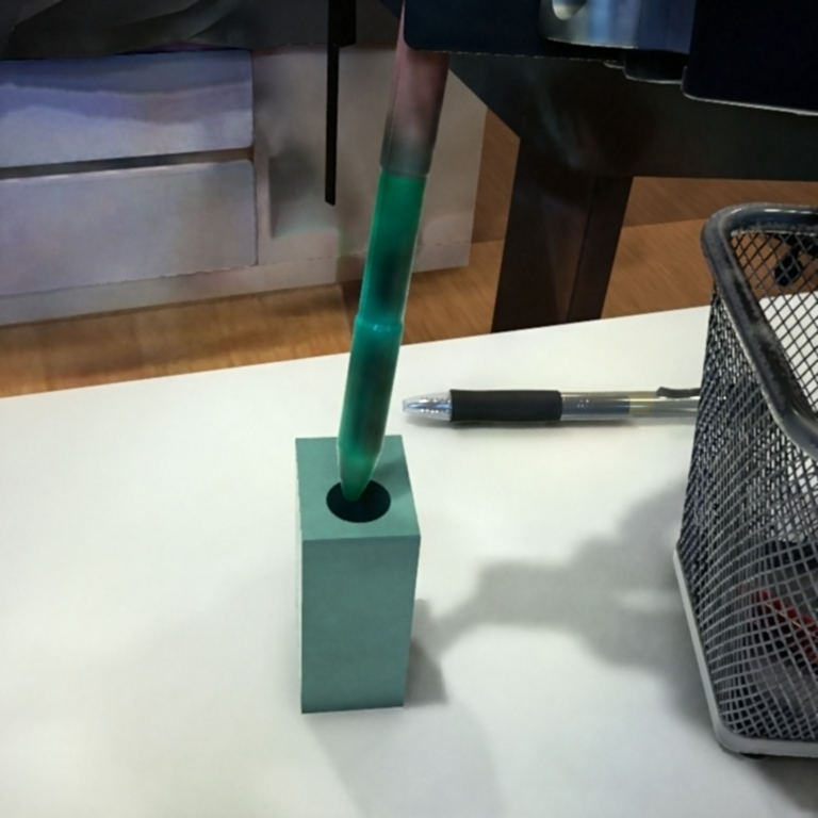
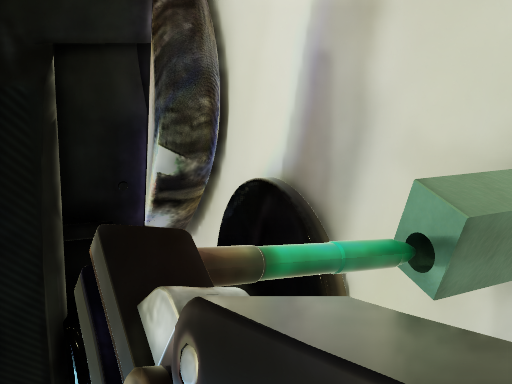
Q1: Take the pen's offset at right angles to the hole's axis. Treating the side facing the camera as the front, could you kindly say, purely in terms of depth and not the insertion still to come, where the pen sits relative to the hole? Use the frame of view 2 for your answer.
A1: Behind it

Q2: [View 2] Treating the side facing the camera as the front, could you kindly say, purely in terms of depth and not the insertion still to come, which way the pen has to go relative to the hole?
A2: Toward the front

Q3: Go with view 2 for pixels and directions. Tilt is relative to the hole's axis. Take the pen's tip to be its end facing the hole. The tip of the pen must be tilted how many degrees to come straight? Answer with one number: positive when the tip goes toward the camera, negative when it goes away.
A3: +13.4°

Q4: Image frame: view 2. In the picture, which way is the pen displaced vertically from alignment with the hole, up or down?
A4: Up

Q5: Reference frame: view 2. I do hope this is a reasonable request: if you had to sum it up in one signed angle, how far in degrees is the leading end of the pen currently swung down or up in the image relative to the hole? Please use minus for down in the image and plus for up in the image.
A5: -3.6°

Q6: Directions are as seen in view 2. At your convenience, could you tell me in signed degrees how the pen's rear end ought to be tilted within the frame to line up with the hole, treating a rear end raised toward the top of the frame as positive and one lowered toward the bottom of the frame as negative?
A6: -3.6°

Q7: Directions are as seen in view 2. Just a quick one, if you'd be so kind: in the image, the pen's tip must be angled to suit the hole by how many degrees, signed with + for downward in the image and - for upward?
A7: -3.6°
